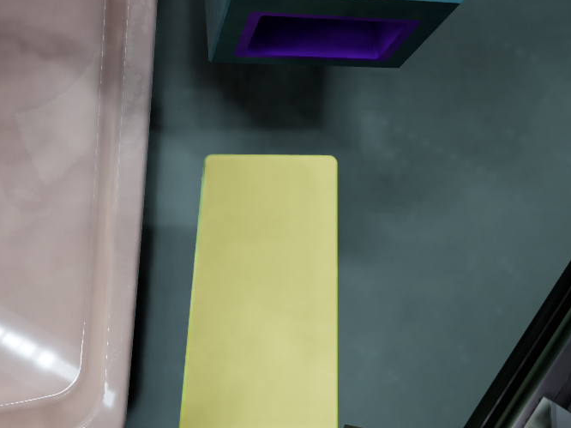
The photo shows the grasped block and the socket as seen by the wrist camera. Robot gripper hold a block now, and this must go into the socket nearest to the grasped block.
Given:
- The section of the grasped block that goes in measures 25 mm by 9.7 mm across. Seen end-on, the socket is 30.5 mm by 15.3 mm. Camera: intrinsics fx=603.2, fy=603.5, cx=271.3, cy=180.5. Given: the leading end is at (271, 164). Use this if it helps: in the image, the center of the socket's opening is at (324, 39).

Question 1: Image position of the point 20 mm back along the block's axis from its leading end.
(267, 265)

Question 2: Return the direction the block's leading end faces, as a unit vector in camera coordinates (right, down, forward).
[0.04, -0.92, 0.38]

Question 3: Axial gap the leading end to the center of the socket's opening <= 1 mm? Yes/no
No

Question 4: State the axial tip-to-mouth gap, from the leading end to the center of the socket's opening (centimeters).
2.61

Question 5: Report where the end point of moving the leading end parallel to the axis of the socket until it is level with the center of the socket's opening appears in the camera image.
(260, 43)

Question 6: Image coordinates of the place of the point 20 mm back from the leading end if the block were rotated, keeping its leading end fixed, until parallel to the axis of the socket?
(281, 267)

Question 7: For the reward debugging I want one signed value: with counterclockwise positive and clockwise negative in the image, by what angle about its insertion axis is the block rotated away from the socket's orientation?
17.3°

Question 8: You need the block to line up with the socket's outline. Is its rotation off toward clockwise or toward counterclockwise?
It's off toward counterclockwise.

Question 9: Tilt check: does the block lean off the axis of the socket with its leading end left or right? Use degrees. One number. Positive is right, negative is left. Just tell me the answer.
6.8

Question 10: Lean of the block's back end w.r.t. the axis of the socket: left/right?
Left

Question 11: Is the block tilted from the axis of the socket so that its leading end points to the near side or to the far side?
Far side

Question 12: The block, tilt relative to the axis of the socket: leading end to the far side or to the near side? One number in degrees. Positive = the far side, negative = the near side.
7.4

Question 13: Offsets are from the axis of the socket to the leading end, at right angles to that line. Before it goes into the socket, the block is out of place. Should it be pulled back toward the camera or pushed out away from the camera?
Pushed out

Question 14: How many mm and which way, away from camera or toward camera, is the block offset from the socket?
1.7 mm toward the camera.

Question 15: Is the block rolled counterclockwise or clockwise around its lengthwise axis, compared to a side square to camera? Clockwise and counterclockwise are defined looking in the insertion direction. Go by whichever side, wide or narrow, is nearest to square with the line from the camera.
Counterclockwise
